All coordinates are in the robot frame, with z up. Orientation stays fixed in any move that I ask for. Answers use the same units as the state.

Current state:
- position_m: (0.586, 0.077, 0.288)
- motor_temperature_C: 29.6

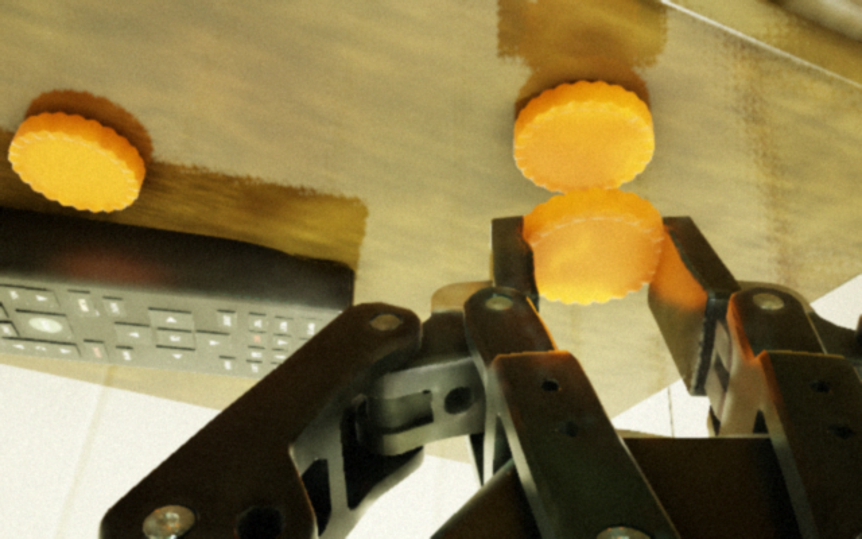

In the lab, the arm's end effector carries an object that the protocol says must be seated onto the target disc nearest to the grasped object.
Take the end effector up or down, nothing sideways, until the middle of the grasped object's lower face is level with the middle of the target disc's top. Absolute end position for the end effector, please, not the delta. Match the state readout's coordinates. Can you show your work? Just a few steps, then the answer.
Now at (0.586, 0.077, 0.288)
Move by (0.000, 0.000, -0.023)
x: 0.586 + 0.000 = 0.586
y: 0.077 + 0.000 = 0.077
z: 0.288 - 0.023 = 0.265
=> (0.586, 0.077, 0.265)

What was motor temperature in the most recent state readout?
29.6 C
